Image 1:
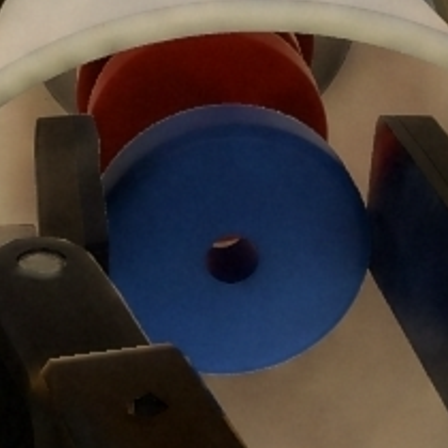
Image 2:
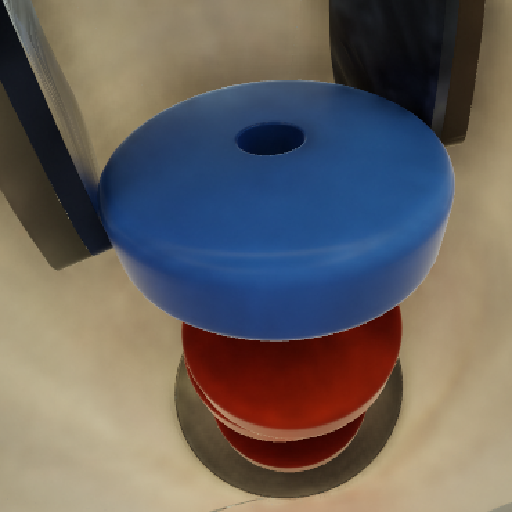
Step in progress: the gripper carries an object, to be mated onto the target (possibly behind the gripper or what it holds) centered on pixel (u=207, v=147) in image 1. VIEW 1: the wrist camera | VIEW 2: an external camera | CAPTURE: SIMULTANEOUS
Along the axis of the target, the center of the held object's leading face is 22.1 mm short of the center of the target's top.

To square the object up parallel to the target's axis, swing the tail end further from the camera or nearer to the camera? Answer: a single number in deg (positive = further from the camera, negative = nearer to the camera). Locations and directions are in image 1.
4

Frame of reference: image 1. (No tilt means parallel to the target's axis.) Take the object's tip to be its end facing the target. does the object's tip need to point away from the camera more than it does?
no

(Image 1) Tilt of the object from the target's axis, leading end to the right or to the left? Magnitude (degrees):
5° left
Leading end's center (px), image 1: [220, 224]
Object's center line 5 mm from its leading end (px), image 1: [226, 241]
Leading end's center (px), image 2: [278, 212]
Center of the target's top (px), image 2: [290, 312]
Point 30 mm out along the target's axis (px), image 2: [271, 161]
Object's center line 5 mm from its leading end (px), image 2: [274, 176]
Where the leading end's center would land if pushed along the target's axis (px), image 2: [289, 310]
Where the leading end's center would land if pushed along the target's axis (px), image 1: [208, 144]

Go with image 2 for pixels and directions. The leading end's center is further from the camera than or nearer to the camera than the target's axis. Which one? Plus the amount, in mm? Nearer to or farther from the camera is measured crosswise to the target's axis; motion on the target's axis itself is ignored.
0 mm

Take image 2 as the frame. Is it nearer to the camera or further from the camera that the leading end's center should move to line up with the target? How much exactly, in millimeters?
0 mm

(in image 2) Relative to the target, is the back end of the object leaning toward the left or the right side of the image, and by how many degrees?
Toward the right side, 2 degrees
